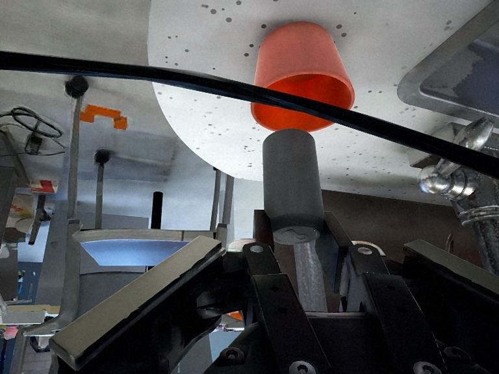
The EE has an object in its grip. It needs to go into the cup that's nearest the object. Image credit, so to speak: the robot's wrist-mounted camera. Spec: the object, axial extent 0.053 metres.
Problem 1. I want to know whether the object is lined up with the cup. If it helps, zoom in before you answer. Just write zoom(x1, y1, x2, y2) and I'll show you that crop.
zoom(120, 0, 390, 270)
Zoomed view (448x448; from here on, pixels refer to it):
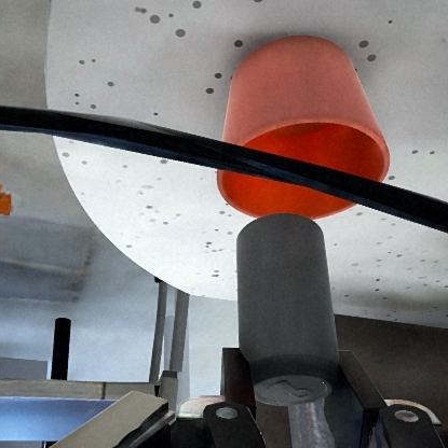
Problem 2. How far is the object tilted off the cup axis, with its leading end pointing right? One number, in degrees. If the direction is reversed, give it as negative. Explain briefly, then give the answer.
Leading end at (279, 237)
50 mm back along its center line: (290, 380)
If it were straight, that would be at (292, 388)
The difference has a component of 1.2 px left
At about 3.57 px/mm, that's 1.2 / 3.57 = 0.3 mm
Its back end leans asin(0.3 / 50) = 0° that way
Final answer: 0
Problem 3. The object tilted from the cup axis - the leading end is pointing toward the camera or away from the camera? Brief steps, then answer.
If it were straight, the object would be seen about 60° from end-on
It's seen about 52° from end-on
Its back end leans 60 - 52 = 8° toward the camera, so its leading end points away from the camera
Final answer: away
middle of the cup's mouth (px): (301, 177)
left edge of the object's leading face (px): (237, 241)
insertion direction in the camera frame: [-0.03, -0.92, 0.39]
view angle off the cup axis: 55 deg
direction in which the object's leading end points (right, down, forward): [0.00, -0.86, 0.51]
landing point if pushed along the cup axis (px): (274, 178)
